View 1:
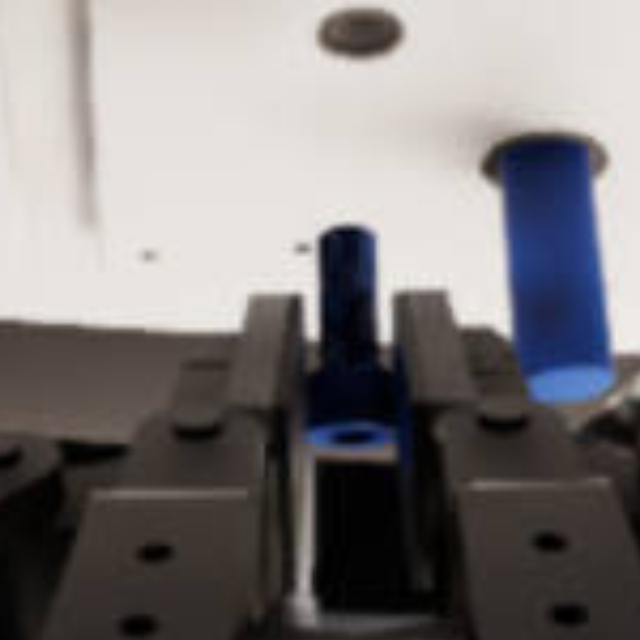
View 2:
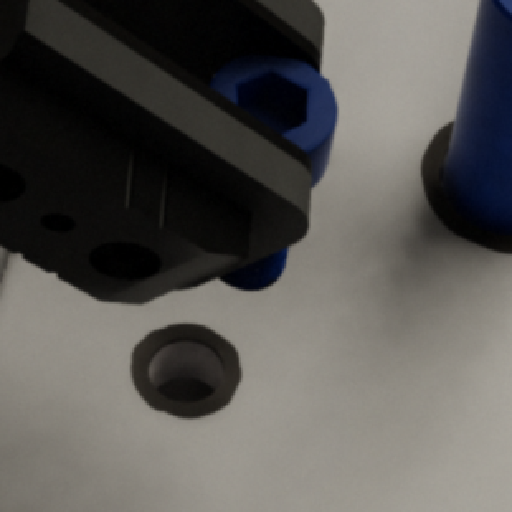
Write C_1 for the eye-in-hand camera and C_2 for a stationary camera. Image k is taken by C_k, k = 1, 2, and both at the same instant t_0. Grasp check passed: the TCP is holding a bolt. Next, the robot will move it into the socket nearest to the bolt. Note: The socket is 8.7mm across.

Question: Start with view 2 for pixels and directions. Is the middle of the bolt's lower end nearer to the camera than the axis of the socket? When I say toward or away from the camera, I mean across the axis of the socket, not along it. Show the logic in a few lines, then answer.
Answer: View 2: leading end at (246, 261), socket at (186, 369)
View 1: leading end at (346, 236), socket at (360, 34)
Let g be the gap along the axis, d the offset away from view 2's camera, and s the offset to the right in view 2
s ≈ 6.0 mm
In view 2 it looks 11.8 mm out along the axis: 0.48 g + 0.88 d - 0.02 s = 11.8
In view 1 it looks 27.3 mm out along the axis: 0.8 g - 0.02 d + 0.6 s = 27.3
Solving: g = 29.6 mm, d = -2.6 mm
=> Yes

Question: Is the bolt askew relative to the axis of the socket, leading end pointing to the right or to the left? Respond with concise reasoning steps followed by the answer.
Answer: Leading end at (246, 261)
20 mm back along its center line: (263, 153)
If it were straight, that would be at (254, 155)
The difference has a component of 9.2 px to the right
At about 10.23 px/mm, that's 9.2 / 10.23 = 0.9 mm
Its rear end leans asin(0.9 / 20) = 3° that way, so its leading end points to the left
=> Left

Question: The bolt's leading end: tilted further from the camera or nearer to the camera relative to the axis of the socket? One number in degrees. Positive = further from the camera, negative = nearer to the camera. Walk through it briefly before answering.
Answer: If it were straight, the bolt would be seen about 32° from end-on
It's seen about 33° from end-on
Its rear end leans 33 - 32 = 1° further from the camera, so its leading end points nearer to the camera
=> -1
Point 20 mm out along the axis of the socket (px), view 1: (363, 152)
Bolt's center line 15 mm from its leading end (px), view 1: (349, 339)
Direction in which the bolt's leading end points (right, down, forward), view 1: [-0.01, -0.90, 0.44]
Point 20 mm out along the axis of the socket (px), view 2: (189, 282)
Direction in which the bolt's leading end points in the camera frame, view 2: [-0.22, 0.48, 0.85]
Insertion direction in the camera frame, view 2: [-0.18, 0.47, 0.86]
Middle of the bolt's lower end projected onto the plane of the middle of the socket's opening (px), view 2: (237, 392)
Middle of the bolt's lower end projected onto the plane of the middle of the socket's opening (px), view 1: (344, 59)

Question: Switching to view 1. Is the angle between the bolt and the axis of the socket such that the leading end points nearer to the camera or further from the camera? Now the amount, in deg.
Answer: 3° nearer

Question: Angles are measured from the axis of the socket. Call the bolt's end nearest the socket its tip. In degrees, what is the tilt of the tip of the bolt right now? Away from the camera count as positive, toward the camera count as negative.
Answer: -3°

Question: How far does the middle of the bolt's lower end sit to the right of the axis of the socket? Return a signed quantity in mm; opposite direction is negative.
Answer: -2.5

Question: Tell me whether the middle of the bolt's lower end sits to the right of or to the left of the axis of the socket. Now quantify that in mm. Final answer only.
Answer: 2.5 mm left
